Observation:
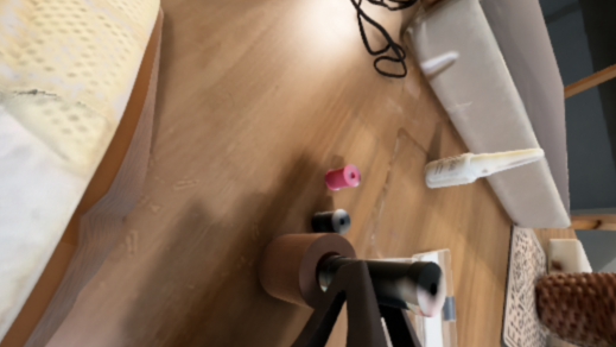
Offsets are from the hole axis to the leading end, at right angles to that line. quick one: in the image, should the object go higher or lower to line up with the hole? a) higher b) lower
a
